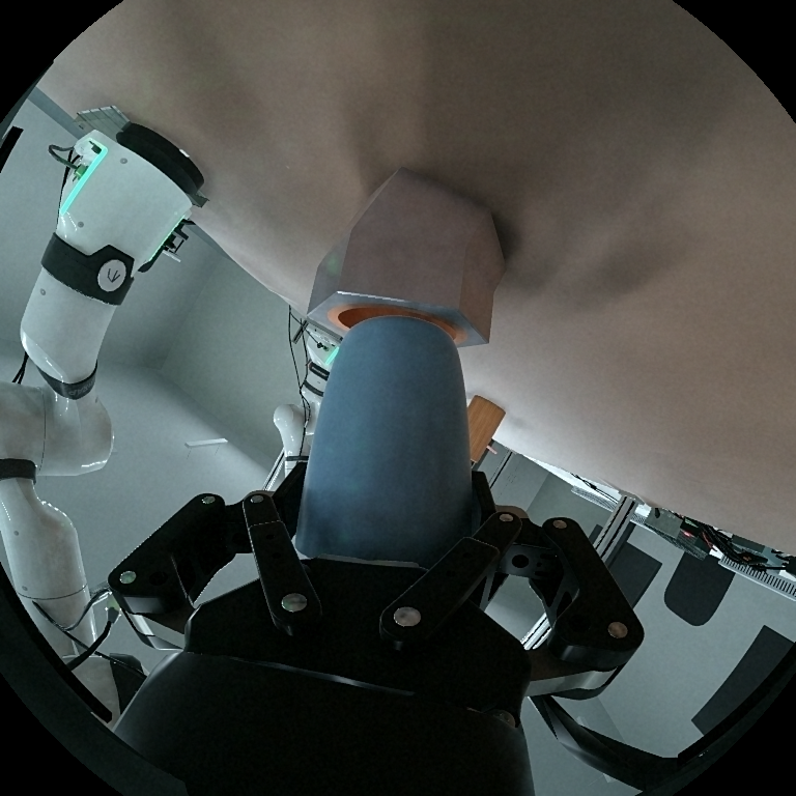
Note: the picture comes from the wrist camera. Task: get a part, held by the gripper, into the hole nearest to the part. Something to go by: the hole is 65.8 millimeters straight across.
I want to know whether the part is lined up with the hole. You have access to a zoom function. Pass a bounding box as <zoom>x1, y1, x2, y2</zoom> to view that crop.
<zoom>150, 210, 580, 640</zoom>
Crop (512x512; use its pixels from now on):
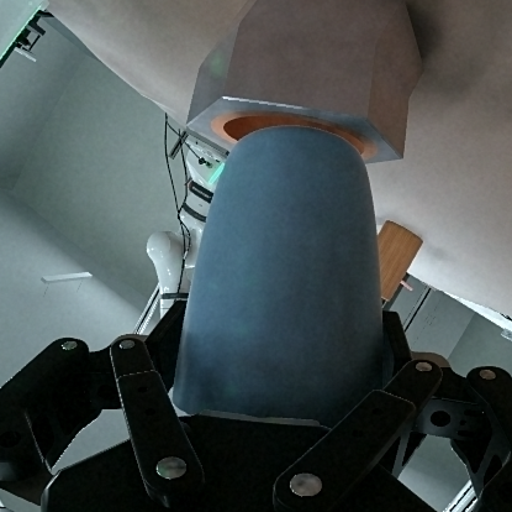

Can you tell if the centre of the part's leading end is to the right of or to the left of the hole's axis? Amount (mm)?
right, 3 mm

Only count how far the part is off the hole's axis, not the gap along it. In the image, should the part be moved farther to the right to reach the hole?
No

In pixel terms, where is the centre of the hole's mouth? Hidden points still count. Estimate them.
[293, 140]

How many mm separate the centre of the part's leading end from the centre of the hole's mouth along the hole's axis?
7 mm

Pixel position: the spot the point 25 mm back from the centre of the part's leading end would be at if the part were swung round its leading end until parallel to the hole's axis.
[288, 208]

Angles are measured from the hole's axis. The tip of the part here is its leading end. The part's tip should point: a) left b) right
b

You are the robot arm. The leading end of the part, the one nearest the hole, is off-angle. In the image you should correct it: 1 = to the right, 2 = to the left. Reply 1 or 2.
1

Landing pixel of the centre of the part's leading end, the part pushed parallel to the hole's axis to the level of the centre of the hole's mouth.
[300, 134]

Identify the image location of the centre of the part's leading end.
[297, 150]

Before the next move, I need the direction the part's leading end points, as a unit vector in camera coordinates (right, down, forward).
[0.08, -0.96, 0.27]

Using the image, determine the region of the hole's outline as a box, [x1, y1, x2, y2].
[223, 115, 364, 159]

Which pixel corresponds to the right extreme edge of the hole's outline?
[363, 152]

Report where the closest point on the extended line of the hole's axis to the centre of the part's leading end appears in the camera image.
[291, 156]

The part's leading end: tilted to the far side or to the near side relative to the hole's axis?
far side

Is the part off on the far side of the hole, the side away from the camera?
No

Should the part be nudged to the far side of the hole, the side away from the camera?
Yes
